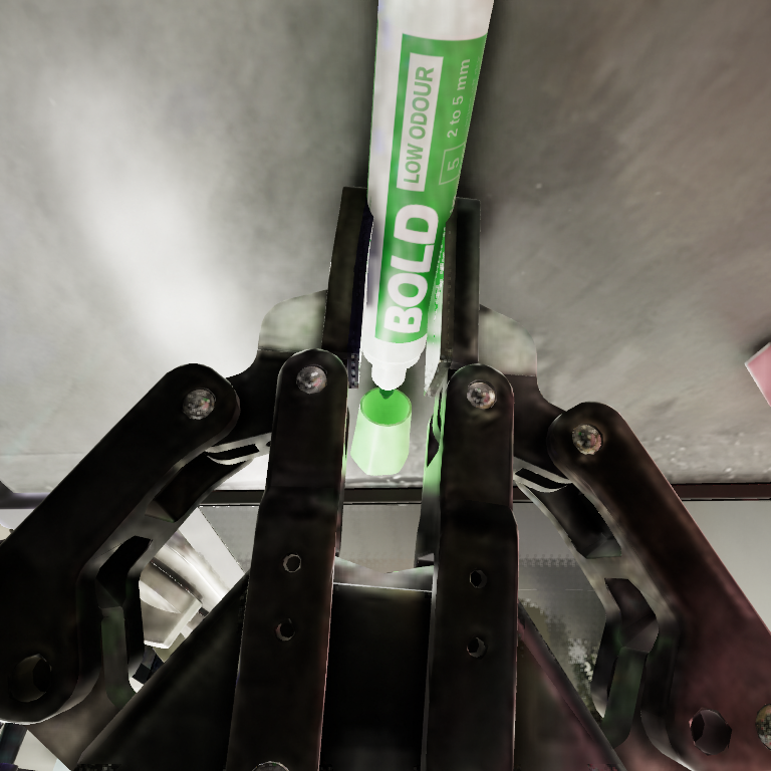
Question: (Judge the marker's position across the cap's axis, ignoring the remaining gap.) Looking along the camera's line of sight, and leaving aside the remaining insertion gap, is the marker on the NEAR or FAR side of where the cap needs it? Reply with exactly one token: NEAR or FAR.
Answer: FAR

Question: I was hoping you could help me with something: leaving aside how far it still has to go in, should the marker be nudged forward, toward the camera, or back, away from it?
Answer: forward

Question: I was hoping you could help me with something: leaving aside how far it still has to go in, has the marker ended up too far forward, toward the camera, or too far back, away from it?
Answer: back
